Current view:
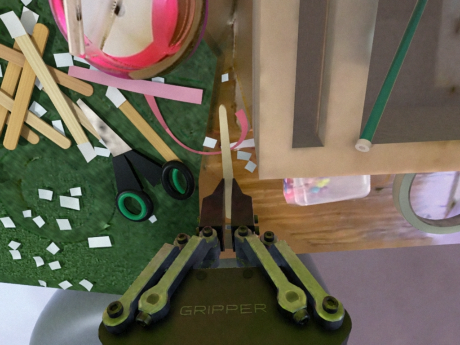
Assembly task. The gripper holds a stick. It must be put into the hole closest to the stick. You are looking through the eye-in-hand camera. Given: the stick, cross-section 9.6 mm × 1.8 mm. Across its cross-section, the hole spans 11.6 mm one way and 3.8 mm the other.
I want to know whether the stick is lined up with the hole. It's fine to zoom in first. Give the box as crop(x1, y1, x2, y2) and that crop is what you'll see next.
crop(190, 170, 290, 270)
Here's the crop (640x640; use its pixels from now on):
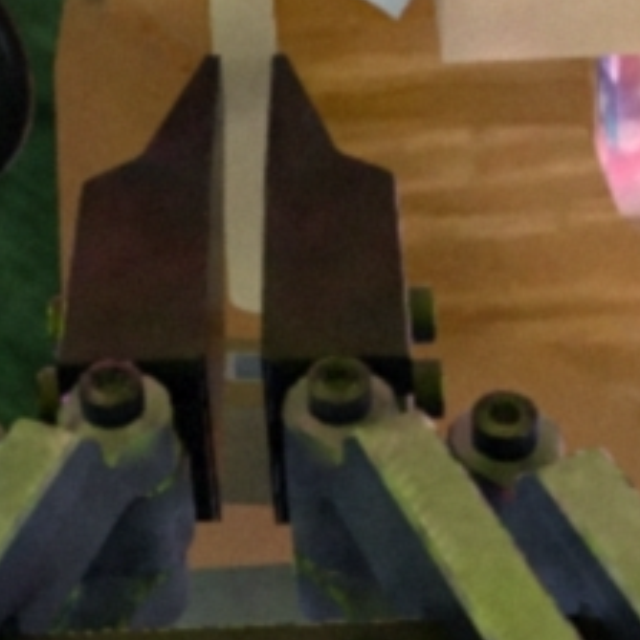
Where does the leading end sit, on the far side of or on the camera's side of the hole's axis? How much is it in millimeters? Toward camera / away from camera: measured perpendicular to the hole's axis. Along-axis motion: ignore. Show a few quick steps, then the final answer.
Leading end at (267, 308), hole at (272, 368)
Gap along the axis ≈ 13.6 mm
Pushed straight in, it lands at (271, 356)
Its miss has a component of 12.1 px away from the camera
Scale that way ≈ 6.49 px/mm
Offset = 12.1 / 6.49 = 1.9 mm
=> Far side, 1.9 mm
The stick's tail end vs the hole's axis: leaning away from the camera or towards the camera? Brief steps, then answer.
If it were straight, the stick would be seen about 29° from end-on
It's seen about 35° from end-on
Its tail end leans 35 - 29 = 6° away from the camera, so its leading end points towards the camera
=> Away
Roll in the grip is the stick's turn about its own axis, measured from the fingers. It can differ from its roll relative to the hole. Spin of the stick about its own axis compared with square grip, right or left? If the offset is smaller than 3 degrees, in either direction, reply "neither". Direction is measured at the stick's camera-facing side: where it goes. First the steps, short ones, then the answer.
Across its leading end, its midline runs from (239, 309) to (294, 307)
Square in the fingers, that would run from (239, 309) to (294, 307)
So it's rolled about 0°
=> neither
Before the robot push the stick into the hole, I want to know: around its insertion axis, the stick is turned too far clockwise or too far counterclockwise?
Too far counterclockwise
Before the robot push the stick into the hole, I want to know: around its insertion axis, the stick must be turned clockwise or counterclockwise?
Clockwise
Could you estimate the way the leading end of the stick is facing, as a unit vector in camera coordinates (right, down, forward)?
[0.05, 0.70, 0.72]
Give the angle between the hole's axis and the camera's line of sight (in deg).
27 degrees
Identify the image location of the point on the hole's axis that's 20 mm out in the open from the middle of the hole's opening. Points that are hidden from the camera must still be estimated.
(266, 296)
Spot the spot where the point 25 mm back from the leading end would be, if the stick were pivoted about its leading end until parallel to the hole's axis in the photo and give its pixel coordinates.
(258, 208)
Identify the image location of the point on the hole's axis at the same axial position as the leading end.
(268, 320)
